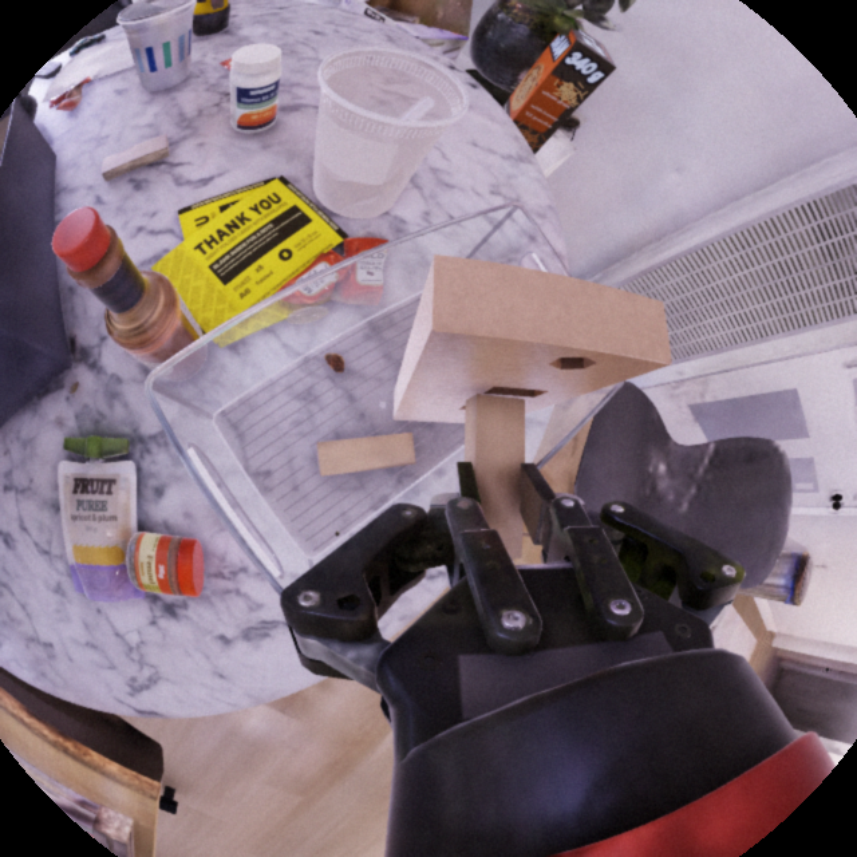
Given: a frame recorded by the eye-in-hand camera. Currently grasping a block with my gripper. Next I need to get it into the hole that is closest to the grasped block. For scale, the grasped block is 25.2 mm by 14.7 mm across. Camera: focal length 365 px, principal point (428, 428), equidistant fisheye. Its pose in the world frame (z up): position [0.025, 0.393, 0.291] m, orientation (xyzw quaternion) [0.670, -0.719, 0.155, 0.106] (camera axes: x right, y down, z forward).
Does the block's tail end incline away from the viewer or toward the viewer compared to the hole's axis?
toward
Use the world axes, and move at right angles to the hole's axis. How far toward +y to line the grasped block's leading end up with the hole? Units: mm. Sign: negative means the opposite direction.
-8.7
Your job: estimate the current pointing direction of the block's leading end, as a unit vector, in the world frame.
[0.99, -0.14, -0.04]
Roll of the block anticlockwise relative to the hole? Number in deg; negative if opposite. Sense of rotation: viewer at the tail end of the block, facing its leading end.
-6
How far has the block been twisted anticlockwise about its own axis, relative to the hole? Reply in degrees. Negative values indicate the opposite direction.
-6
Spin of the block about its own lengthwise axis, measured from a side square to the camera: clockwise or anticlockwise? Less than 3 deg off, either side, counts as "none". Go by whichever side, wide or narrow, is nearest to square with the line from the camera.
clockwise
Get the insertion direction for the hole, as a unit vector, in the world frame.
[0.99, -0.12, 0.00]
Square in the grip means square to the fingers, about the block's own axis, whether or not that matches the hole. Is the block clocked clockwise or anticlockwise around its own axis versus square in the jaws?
clockwise
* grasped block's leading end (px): (494, 399)
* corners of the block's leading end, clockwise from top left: (465, 400), (476, 393), (525, 398), (511, 404)
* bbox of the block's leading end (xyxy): [465, 393, 525, 404]
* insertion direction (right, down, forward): [0.03, -0.99, 0.10]
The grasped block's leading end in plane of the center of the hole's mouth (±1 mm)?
no
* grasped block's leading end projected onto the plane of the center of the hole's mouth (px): (494, 392)
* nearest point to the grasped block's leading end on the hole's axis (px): (515, 399)
